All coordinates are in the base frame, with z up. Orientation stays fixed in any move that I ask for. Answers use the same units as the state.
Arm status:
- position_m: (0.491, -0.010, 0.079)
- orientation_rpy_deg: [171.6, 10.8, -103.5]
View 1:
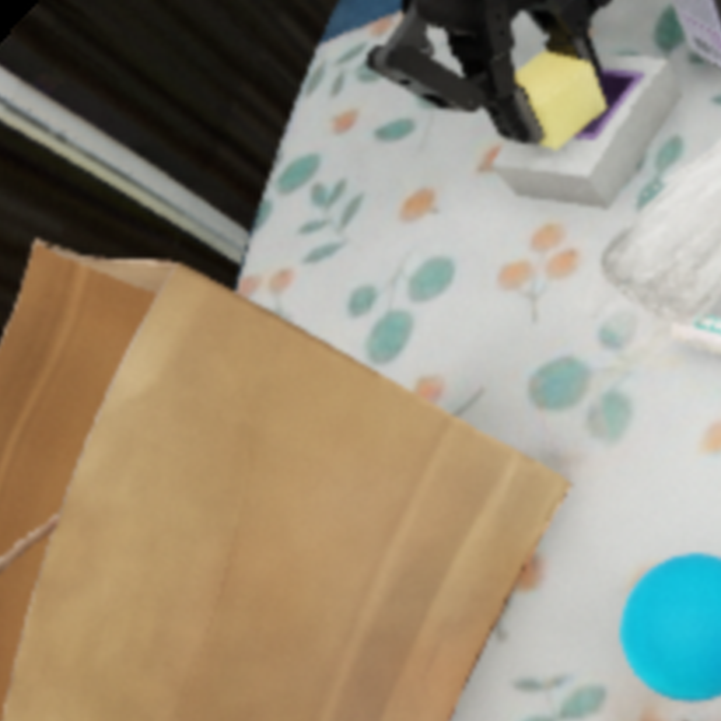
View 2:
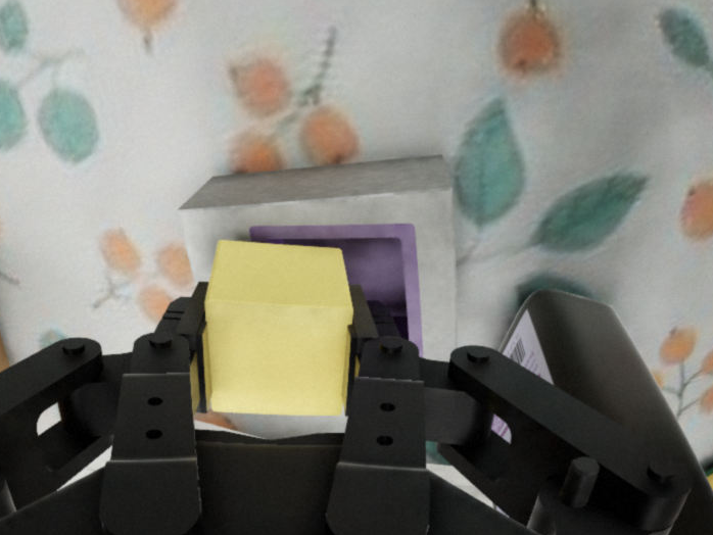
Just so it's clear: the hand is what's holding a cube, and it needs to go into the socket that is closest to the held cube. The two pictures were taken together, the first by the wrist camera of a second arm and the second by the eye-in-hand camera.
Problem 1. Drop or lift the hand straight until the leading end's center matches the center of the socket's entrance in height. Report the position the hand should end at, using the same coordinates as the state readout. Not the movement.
(0.491, -0.010, 0.075)
